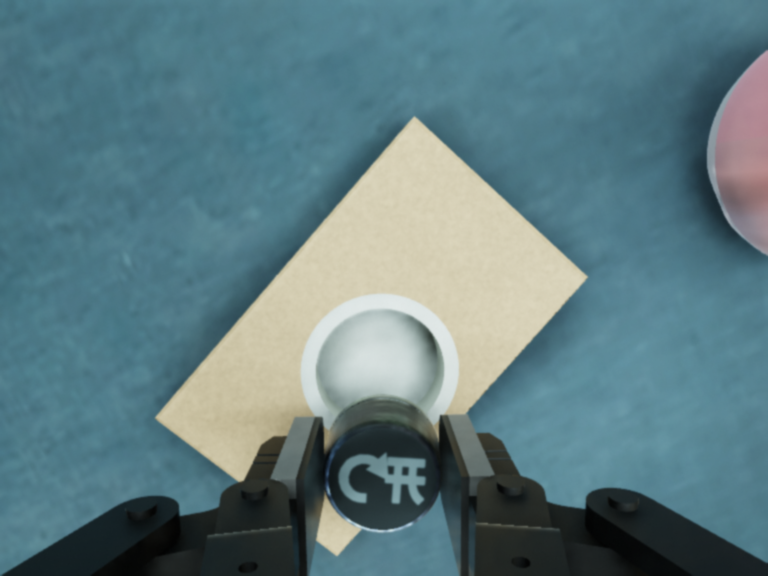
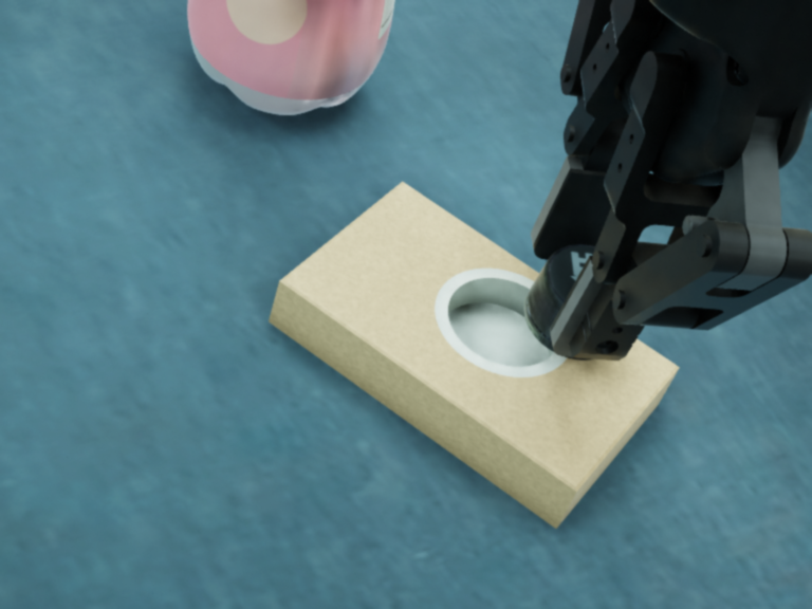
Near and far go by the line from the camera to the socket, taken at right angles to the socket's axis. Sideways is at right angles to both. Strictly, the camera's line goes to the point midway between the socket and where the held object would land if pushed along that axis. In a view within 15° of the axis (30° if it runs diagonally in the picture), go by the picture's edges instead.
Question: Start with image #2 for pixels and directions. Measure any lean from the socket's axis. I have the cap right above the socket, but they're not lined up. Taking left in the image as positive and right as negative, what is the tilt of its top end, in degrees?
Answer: -2°

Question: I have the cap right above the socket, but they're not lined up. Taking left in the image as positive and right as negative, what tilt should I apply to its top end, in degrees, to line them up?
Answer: 2°

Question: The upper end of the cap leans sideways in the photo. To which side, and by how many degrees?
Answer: Right, 2°

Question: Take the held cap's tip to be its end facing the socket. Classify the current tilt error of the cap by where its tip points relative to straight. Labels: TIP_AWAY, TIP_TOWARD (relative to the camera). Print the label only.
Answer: TIP_AWAY

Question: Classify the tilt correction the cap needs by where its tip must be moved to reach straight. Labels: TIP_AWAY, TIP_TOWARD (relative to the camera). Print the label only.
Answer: TIP_TOWARD

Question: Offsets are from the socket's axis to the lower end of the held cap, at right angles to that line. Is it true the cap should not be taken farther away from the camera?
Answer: Yes

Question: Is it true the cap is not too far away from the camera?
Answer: No

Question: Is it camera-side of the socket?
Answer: No.

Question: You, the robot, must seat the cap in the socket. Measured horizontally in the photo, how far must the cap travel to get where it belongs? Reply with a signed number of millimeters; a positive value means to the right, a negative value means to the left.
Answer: -18 mm
